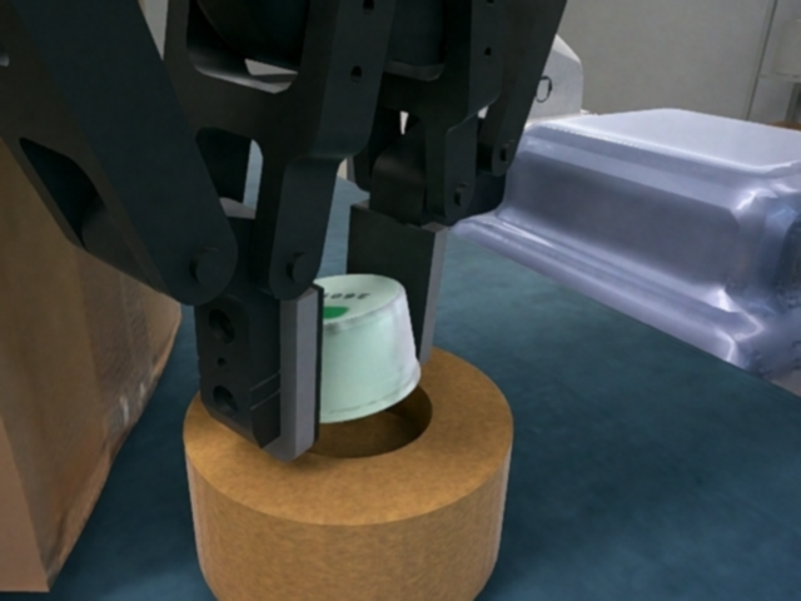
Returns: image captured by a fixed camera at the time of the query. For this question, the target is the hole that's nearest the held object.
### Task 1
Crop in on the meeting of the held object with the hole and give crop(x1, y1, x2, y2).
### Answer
crop(180, 290, 490, 600)
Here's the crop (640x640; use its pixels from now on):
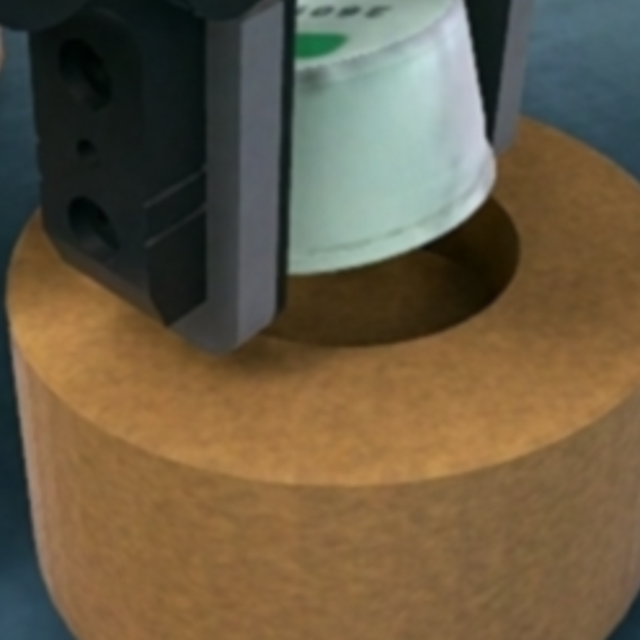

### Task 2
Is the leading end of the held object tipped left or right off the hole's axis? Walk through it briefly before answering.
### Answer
Leading end at (338, 194)
20 mm back along its center line: (305, 17)
If it were straight, that would be at (337, 22)
The difference has a component of 32.5 px left
At about 9.97 px/mm, that's 32.5 / 9.97 = 3.3 mm
Its upper end leans asin(3.3 / 20) = 9° that way, so its leading end points right
So: Right

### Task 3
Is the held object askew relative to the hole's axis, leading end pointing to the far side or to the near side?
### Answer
Near side

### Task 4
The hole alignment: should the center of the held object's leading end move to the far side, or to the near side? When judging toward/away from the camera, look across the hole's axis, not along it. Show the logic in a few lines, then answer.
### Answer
Leading end at (338, 194), hole at (352, 241)
Gap along the axis ≈ 7.0 mm
Pushed straight in, it lands at (338, 249)
Its miss has a component of 8.1 px to the near side
Scale that way ≈ 5.22 px/mm
Offset = 8.1 / 5.22 = 1.6 mm
So: Far side

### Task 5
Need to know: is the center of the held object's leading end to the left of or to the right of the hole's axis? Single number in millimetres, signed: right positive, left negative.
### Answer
-1.6
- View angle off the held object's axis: 64°
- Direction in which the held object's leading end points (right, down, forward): [0.14, 0.93, 0.33]
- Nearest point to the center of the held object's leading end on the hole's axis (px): (352, 186)
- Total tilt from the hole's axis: 11°
